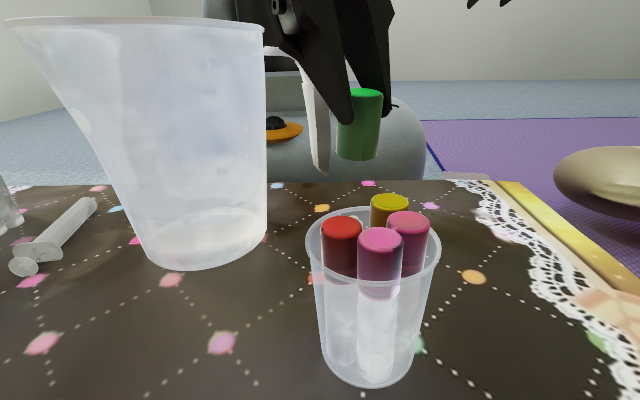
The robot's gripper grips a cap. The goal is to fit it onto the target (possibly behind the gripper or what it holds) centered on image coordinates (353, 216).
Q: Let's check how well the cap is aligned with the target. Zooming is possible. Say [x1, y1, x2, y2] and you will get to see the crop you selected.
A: [270, 40, 500, 270]
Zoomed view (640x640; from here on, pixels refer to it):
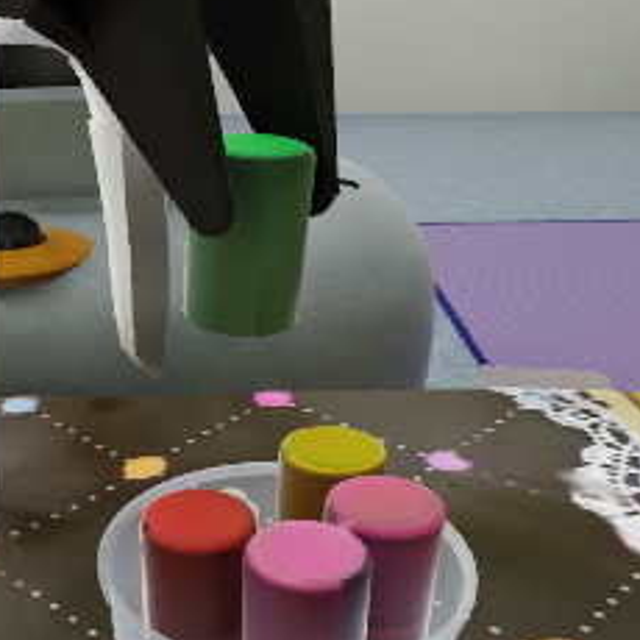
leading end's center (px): [240, 313]
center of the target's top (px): [231, 491]
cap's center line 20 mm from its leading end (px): [251, 172]
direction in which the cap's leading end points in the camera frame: [-0.02, 0.86, 0.51]
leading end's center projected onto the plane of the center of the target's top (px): [237, 496]
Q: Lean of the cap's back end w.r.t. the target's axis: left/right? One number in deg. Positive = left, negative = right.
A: -3
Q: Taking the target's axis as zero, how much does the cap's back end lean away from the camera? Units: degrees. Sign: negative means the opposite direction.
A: -3
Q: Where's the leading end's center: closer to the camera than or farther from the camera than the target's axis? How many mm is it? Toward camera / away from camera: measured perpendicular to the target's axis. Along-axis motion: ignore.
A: closer, 2 mm
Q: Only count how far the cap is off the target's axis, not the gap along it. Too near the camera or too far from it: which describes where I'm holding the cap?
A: Too near the camera.
